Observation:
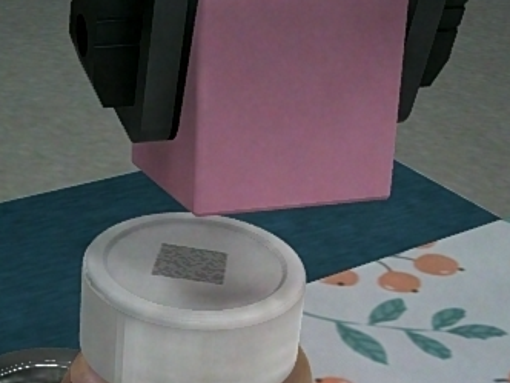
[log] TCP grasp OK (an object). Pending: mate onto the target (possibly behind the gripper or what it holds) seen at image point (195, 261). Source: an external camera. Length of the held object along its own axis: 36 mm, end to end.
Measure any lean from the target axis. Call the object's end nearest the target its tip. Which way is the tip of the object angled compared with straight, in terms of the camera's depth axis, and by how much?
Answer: Toward the camera, 9°

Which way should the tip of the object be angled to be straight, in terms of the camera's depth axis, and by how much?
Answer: Away from the camera, 9°

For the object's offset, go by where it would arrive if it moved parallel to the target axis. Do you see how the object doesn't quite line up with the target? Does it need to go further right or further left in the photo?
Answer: It needs to go further left.

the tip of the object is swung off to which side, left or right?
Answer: right

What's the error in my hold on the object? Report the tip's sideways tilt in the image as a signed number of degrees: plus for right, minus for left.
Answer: 4°

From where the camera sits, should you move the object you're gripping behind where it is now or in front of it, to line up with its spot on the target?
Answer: Behind

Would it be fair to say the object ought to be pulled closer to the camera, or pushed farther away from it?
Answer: pushed
